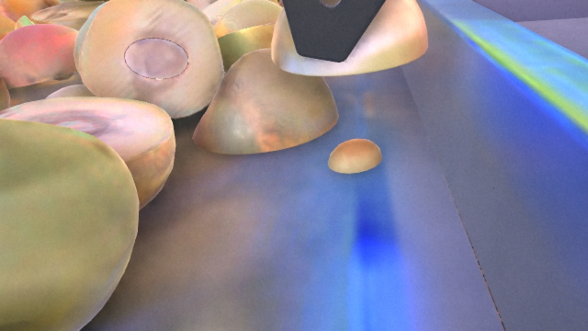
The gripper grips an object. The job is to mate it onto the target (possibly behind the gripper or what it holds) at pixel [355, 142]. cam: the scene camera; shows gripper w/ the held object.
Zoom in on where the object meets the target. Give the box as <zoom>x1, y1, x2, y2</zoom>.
<zoom>260, 0, 500, 240</zoom>
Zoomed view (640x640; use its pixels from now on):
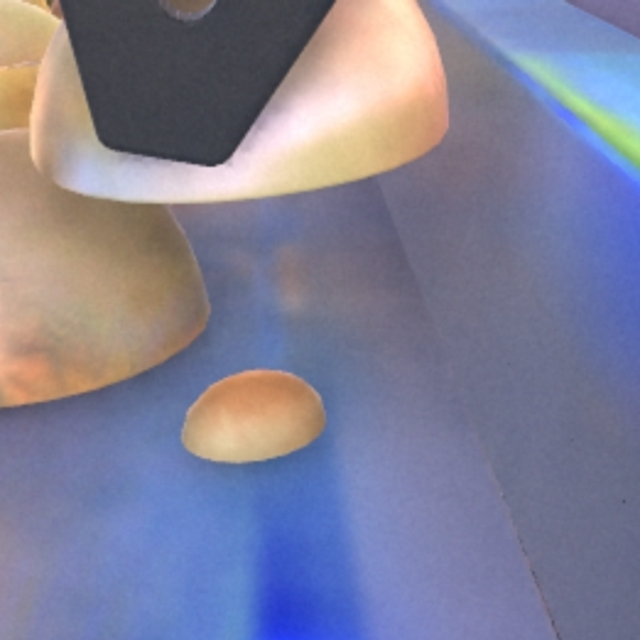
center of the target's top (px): [254, 379]
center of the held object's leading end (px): [229, 134]
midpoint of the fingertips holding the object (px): [180, 98]
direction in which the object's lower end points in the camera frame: [0.12, 0.83, 0.54]
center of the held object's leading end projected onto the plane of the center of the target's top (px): [231, 363]

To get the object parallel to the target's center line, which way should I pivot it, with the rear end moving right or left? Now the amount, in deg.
right, 2 degrees

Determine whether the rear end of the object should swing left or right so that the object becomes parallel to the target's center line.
right

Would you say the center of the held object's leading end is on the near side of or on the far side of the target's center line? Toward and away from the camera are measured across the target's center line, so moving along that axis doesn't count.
far side

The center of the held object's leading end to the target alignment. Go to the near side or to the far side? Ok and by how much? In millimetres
near side, 5.3 mm
